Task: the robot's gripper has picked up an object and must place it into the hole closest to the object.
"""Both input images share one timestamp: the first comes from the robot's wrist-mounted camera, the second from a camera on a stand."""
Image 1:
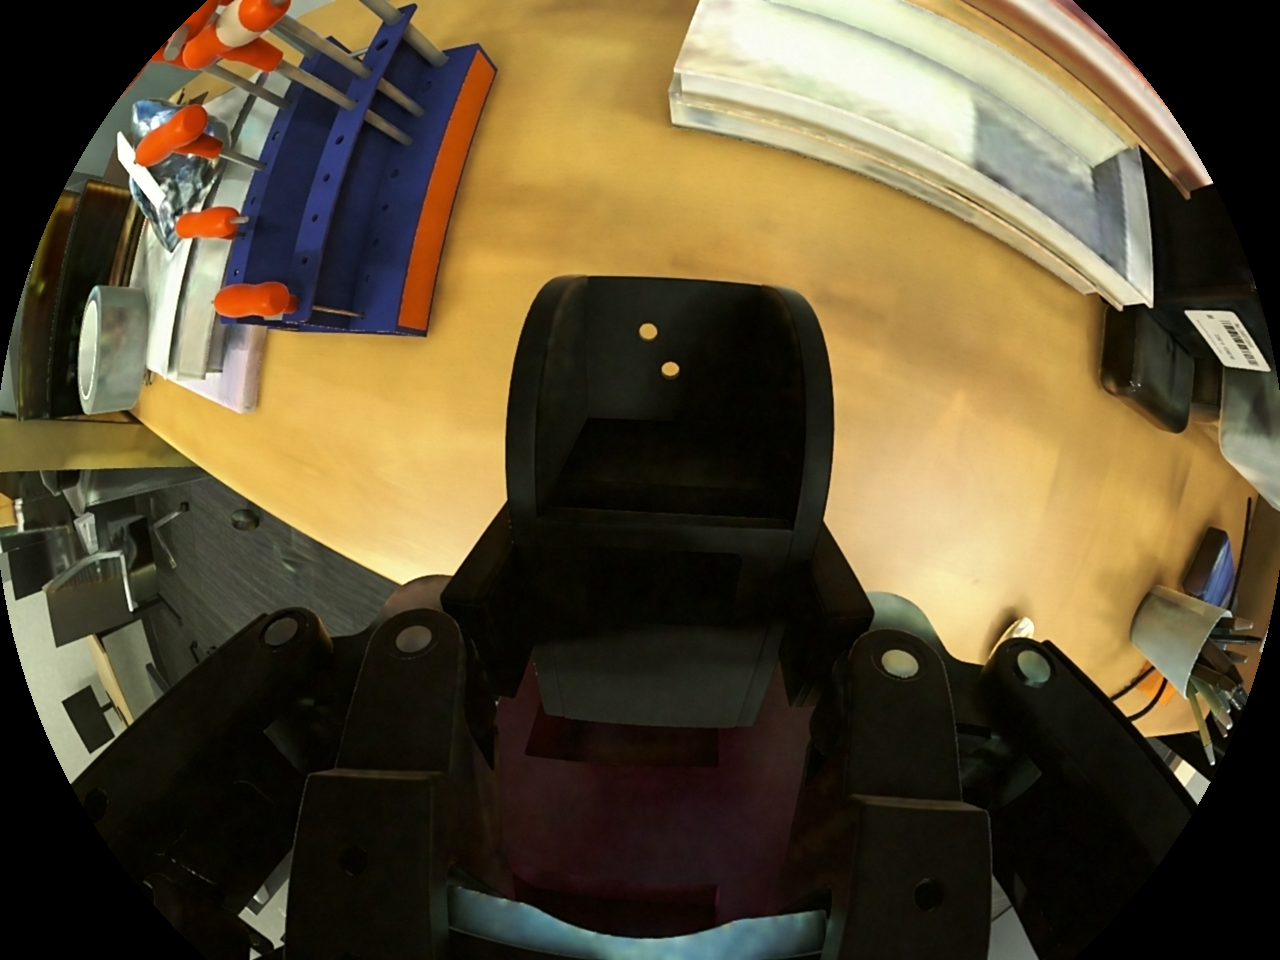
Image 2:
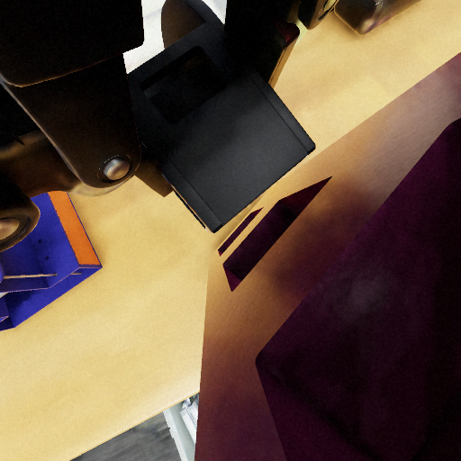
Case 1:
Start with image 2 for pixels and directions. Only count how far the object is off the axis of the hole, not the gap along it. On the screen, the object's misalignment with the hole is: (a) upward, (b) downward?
(a) upward
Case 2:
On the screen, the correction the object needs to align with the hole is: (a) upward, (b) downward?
(b) downward
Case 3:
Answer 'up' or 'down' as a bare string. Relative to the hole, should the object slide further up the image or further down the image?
down
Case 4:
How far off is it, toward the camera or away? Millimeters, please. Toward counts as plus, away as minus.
-5 mm
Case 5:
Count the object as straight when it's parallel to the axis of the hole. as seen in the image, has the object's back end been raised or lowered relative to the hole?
it's been raised.
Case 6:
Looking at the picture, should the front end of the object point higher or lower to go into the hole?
higher
